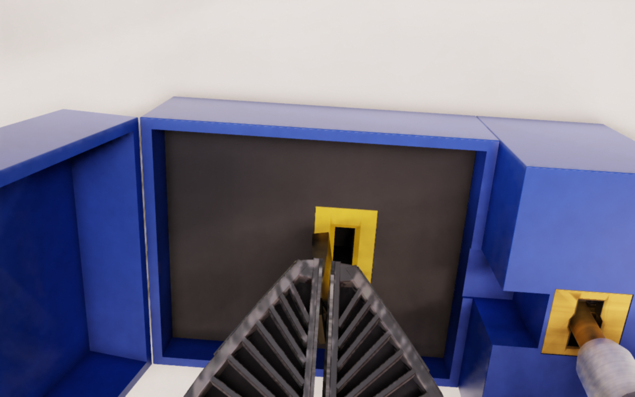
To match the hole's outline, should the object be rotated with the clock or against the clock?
with
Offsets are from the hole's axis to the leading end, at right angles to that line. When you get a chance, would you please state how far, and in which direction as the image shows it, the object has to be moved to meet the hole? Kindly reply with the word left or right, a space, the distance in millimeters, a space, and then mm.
right 6 mm
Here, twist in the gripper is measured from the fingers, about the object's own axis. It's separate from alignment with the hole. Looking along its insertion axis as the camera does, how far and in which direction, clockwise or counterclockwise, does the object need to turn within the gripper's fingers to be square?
It needs to turn 10° clockwise in the fingers.
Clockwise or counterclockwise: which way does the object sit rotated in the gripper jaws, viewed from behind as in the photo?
Counterclockwise
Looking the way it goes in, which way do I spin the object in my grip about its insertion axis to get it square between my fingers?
Clockwise
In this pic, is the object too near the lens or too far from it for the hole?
Too near
